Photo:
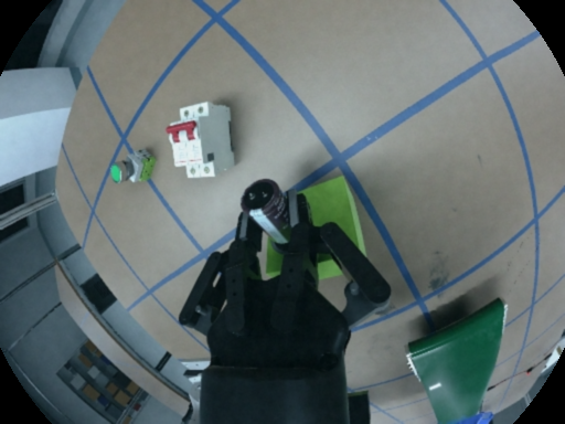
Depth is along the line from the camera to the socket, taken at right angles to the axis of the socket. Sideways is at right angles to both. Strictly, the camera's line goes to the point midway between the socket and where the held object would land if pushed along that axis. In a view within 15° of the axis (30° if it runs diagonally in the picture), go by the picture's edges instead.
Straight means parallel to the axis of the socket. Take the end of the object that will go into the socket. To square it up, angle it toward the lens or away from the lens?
Toward the lens
